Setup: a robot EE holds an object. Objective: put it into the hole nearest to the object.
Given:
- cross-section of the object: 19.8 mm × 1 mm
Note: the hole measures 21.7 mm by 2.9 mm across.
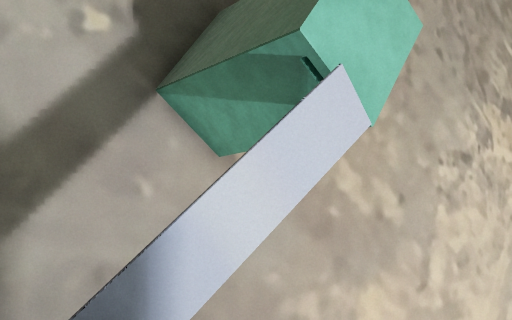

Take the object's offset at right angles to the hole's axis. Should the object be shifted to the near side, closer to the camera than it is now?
No

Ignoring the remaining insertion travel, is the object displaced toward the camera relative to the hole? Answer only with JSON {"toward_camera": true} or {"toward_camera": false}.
{"toward_camera": true}

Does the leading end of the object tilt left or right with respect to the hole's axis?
right

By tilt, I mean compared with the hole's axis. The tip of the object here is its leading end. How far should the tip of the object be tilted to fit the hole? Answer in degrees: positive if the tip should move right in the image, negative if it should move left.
-13.0°

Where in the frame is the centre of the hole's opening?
(324, 85)

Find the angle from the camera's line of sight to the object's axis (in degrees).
52.1

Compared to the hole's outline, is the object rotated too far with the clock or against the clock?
with

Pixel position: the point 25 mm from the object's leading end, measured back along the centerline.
(298, 152)

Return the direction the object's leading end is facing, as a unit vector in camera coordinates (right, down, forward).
[0.65, -0.63, 0.43]

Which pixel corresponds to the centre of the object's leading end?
(355, 94)

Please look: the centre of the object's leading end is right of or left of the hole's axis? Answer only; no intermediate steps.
right

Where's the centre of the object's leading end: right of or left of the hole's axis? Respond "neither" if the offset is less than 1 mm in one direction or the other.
right

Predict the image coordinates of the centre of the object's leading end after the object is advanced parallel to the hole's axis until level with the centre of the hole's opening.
(361, 84)

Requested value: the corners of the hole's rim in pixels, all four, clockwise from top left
(299, 58), (306, 55), (348, 111), (341, 113)
